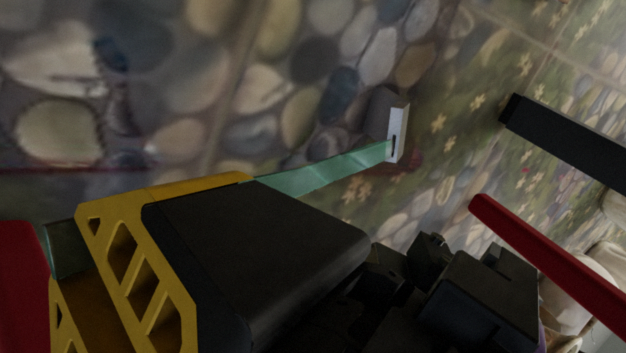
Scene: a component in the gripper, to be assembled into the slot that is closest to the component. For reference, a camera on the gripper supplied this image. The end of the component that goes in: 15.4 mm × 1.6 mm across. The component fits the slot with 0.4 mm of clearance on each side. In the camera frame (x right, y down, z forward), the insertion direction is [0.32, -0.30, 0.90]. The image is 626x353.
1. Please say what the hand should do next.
Tilt the component's tail end 5 degrees right and 8 degrees down in the image, pivoting on its leading end. Roll it 6 degrees clockwise, as seen from its tail end. Shift the component 0.001 m right and 0.002 m up in the image. Then push it straight in.
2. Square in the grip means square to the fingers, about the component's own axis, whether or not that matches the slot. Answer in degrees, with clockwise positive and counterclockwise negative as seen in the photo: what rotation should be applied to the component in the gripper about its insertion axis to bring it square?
+27°
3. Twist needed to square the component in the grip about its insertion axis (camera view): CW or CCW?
CW
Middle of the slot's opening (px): [393, 146]
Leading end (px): [390, 148]
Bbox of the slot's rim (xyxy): [390, 136, 395, 155]
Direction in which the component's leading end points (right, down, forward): [0.40, -0.16, 0.90]
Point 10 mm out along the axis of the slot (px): [390, 149]
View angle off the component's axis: 17 degrees
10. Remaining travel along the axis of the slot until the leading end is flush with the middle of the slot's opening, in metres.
Unclear at this size: roughly 0.000 to 0.013 m. A closer look would help.
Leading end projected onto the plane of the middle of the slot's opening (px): [391, 148]
